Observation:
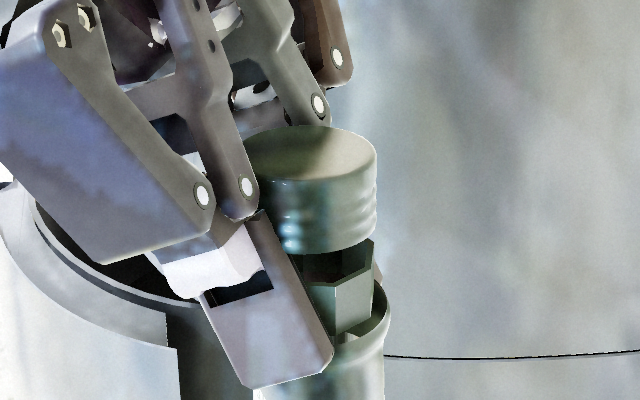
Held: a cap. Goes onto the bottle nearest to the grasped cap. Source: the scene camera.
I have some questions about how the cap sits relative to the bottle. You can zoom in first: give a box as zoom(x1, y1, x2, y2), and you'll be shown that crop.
zoom(170, 140, 390, 360)
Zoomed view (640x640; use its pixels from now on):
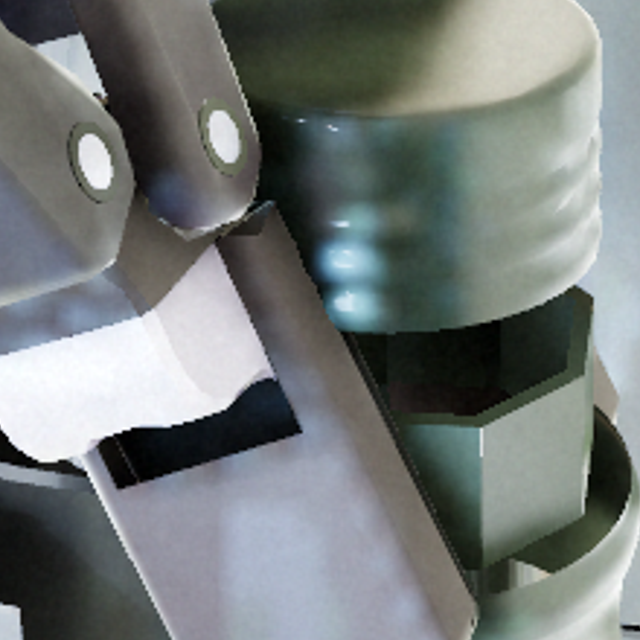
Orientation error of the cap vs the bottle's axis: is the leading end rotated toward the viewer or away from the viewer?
toward
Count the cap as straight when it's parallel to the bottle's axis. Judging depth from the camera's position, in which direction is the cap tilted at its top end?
Away from the camera's position
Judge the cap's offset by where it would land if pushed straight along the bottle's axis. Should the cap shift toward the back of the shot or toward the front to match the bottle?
Toward the front
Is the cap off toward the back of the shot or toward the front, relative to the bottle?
Toward the back
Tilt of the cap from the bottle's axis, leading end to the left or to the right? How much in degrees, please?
0°
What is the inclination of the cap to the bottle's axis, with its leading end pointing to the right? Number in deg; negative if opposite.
0
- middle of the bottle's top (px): x=430, y=327
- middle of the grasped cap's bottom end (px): x=394, y=242
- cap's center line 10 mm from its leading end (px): x=391, y=121
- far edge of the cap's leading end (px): x=394, y=156
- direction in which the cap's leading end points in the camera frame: [0.01, 0.91, 0.42]
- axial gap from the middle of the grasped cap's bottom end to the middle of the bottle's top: 5.1 mm
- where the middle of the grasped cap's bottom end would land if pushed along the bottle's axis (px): x=394, y=297
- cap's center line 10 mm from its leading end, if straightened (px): x=393, y=133
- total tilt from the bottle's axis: 10°
